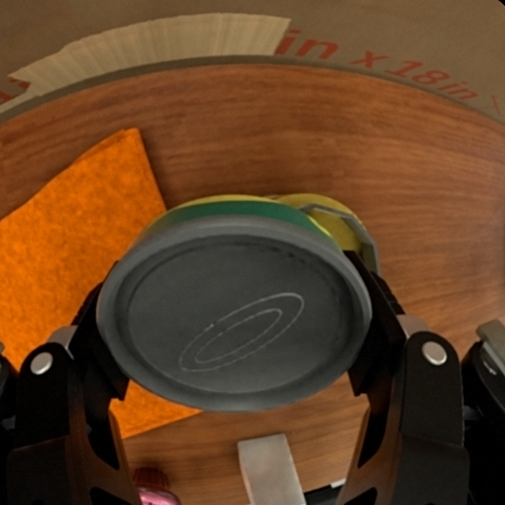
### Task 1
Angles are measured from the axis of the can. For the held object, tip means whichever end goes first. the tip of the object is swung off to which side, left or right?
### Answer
right

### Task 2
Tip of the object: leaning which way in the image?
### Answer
Right

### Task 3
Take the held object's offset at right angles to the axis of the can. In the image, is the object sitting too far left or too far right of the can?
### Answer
Left

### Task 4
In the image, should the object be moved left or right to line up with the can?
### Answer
Right

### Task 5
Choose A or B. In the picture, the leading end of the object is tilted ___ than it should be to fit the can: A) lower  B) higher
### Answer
B

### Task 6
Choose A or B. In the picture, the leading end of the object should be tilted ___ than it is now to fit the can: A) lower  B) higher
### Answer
A
